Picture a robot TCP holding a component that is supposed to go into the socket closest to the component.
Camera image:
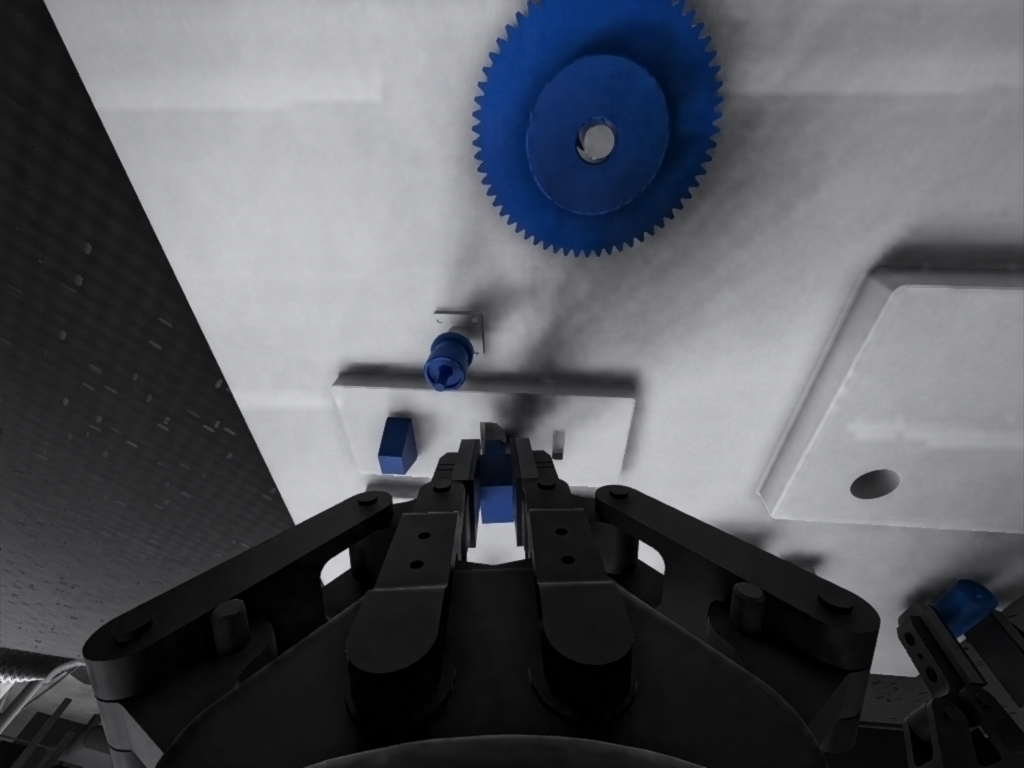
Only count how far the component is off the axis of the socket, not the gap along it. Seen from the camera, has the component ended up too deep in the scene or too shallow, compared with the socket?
Too deep
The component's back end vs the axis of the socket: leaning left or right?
right
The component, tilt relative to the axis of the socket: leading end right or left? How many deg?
left, 7°
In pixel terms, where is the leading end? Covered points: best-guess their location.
(496, 454)
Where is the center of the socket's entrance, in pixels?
(492, 440)
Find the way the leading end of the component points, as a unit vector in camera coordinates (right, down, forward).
[-0.04, -0.59, 0.81]
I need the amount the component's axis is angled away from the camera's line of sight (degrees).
45°
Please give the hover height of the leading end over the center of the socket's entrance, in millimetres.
2.4 mm
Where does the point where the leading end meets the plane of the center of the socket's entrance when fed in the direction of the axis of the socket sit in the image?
(496, 450)
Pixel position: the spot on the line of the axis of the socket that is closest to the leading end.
(491, 444)
